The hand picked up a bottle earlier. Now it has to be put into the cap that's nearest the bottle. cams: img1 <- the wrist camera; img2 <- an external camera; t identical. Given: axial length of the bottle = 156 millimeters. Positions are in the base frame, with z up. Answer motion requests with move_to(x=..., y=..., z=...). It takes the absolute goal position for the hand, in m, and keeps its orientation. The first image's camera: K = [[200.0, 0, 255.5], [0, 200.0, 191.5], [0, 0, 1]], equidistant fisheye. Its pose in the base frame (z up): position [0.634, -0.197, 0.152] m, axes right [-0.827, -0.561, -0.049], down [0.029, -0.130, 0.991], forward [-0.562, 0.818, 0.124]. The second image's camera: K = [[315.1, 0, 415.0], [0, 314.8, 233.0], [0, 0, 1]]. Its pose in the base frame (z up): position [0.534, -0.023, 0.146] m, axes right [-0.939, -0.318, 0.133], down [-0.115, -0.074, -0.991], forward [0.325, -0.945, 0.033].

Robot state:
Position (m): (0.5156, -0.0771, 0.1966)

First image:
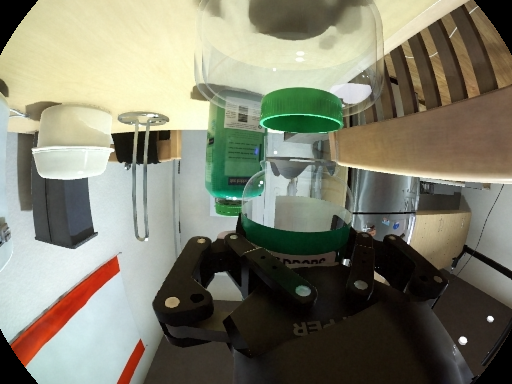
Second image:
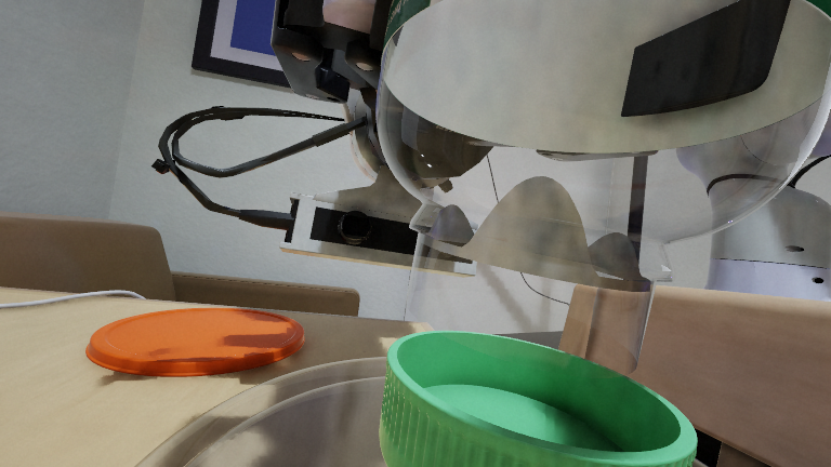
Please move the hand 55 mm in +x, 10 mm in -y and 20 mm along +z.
move_to(x=0.5706, y=-0.0871, z=0.2166)
